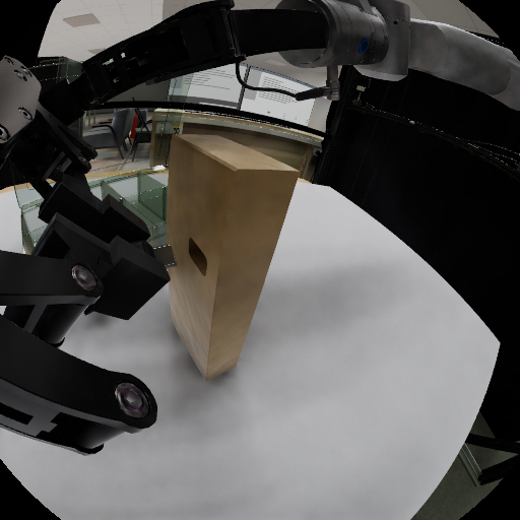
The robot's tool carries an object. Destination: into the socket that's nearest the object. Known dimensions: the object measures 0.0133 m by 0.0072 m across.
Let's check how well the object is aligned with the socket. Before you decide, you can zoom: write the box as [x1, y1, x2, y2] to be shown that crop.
[130, 200, 240, 310]
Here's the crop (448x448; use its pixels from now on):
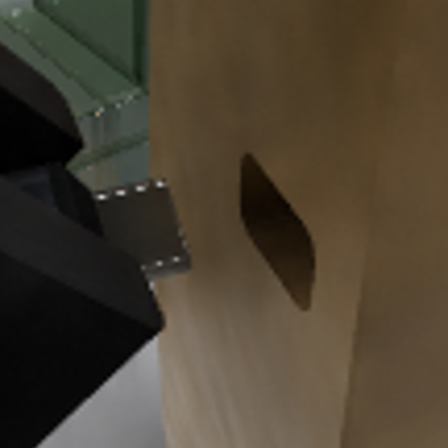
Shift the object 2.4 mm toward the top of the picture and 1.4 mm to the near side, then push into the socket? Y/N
No. That move goes the wrong way. Turn the object 32° counterclockwise, as seen from its rear end. Shift the object 2.4 mm toward the bottom of the picture and 1.4 mm to the near side. Then guide it straight in.
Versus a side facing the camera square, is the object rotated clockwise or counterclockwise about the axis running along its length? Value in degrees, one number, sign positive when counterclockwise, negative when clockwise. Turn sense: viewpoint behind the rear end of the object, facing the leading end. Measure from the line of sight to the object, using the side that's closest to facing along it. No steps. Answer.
19
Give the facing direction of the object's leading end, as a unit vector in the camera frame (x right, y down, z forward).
[0.77, -0.23, 0.59]
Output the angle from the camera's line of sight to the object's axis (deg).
75°
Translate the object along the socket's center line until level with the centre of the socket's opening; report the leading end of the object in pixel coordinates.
x=261, y=203
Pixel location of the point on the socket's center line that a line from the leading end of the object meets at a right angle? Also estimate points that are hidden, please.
x=187, y=251
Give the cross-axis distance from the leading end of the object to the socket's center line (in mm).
2.8 mm
